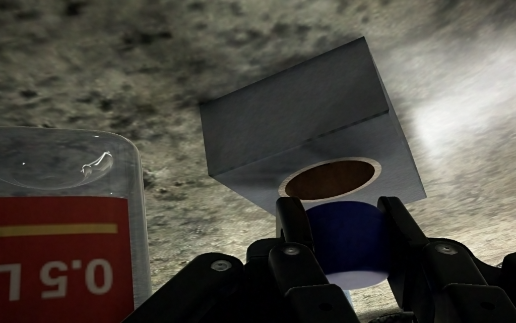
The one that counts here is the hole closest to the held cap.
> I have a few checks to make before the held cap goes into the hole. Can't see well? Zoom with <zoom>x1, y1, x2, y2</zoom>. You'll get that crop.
<zoom>220, 123, 420, 323</zoom>
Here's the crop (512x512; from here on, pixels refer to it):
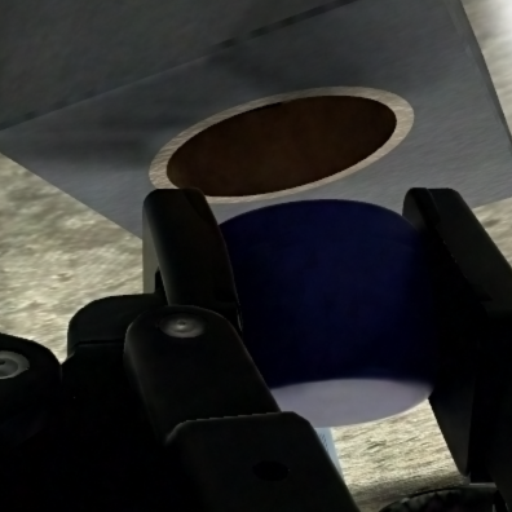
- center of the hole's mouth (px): [280, 150]
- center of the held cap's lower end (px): [303, 238]
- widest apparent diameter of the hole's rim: 237 px
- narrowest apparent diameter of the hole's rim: 87 px
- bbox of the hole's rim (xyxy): [166, 95, 396, 197]
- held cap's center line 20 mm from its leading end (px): [319, 384]
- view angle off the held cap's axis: 69 degrees
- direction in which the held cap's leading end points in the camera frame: [-0.02, -0.88, 0.47]
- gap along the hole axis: 13.2 mm
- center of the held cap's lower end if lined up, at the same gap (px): [303, 238]
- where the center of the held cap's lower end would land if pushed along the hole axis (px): [280, 150]
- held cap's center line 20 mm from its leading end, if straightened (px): [341, 384]
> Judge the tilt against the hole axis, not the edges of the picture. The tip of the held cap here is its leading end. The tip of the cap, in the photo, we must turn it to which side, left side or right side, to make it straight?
left
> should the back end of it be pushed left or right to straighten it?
right
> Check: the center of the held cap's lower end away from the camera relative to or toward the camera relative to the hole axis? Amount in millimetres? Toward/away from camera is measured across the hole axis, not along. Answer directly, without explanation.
away, 0.2 mm
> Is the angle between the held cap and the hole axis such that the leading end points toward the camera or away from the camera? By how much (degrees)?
away, 4 degrees
